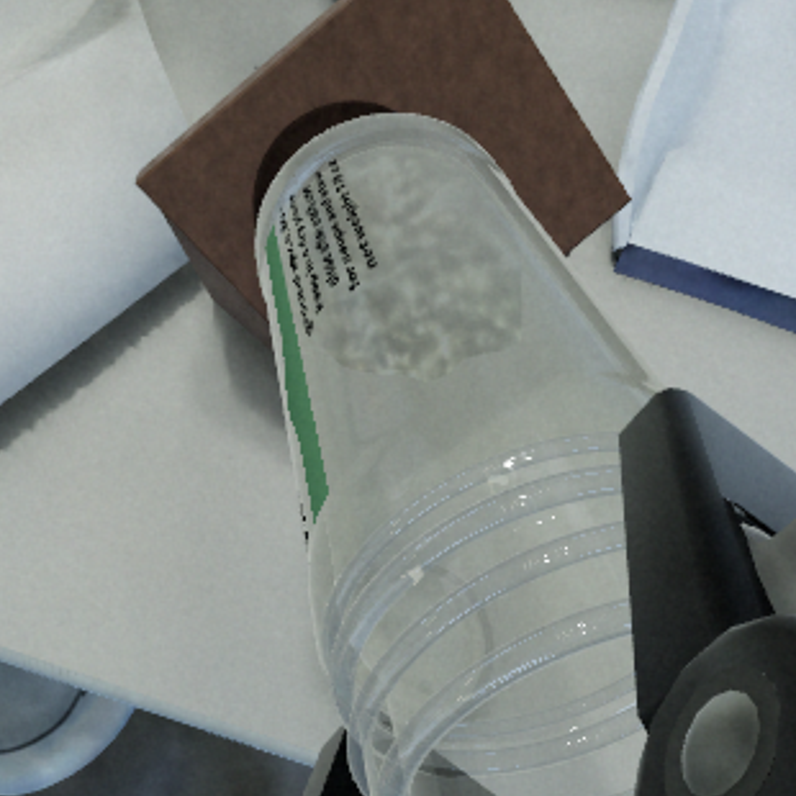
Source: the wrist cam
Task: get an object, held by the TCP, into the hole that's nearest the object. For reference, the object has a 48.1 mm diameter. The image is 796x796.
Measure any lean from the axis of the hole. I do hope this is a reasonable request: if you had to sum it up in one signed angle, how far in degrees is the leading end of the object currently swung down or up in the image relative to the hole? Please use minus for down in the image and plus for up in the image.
+13.7°
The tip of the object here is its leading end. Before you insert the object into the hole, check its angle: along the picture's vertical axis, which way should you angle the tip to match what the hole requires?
Down
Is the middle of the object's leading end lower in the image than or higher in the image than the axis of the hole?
higher
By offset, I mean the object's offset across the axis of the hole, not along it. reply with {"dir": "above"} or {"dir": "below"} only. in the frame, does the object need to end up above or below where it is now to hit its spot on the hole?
{"dir": "below"}
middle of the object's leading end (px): [384, 235]
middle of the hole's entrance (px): [352, 203]
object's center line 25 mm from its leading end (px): [415, 307]
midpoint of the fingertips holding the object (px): [561, 627]
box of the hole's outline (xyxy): [252, 101, 447, 298]
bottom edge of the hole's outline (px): [354, 297]
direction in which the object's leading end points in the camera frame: [-0.21, -0.57, 0.80]
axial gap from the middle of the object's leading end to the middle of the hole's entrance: 53.6 mm
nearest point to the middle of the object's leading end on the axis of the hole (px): [406, 260]
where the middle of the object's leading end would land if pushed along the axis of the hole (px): [335, 184]
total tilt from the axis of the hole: 13.8°
